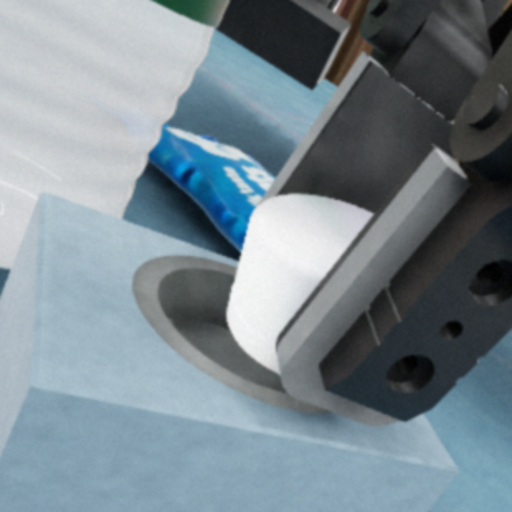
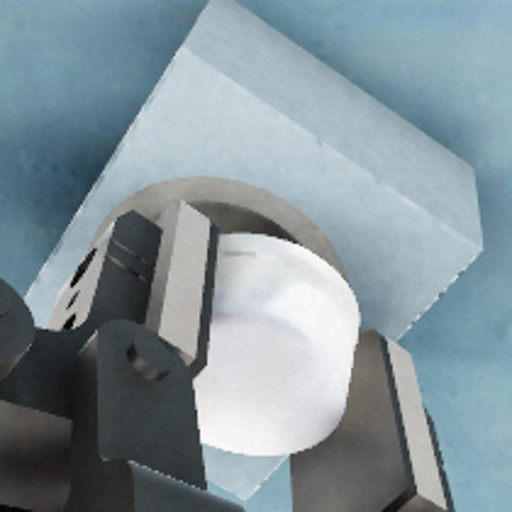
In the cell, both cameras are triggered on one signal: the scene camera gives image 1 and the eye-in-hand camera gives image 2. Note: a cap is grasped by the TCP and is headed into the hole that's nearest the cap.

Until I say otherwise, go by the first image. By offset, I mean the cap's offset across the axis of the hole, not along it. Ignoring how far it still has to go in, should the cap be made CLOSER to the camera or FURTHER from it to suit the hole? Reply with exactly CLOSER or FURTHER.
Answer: FURTHER

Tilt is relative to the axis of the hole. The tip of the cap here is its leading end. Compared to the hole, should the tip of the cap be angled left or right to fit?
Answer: Left.

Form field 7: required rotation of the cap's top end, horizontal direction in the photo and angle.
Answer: Right, 8°

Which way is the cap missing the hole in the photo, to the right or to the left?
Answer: It's missing it to the right.

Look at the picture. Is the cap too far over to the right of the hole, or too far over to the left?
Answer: right

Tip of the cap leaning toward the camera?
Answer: No

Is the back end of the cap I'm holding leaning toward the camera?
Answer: Yes.

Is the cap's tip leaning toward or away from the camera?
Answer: It's leaning away from the camera.
